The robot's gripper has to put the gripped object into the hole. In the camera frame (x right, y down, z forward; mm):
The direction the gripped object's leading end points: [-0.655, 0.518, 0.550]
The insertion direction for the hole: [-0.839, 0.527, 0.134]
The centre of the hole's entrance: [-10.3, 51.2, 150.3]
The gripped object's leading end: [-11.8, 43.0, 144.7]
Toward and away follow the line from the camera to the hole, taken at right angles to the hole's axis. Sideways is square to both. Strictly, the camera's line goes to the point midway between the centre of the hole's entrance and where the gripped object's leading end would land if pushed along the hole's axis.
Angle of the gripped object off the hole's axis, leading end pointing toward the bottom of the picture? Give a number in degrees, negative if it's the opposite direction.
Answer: -1

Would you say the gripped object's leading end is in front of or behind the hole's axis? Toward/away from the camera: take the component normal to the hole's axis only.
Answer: In front

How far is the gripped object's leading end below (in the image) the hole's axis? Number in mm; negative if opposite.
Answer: -6.3

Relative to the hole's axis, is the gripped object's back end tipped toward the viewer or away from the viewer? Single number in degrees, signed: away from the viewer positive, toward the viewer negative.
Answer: -26
